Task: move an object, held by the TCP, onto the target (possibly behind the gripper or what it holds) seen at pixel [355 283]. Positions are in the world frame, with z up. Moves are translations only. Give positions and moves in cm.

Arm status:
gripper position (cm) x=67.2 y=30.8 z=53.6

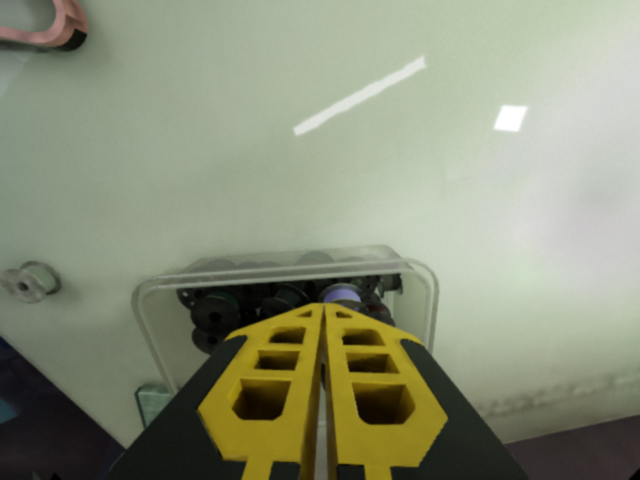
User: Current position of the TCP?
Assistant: x=67.2 y=30.8 z=53.6

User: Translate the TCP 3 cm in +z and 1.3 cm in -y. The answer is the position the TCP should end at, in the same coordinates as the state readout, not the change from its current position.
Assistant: x=67.2 y=29.5 z=56.6
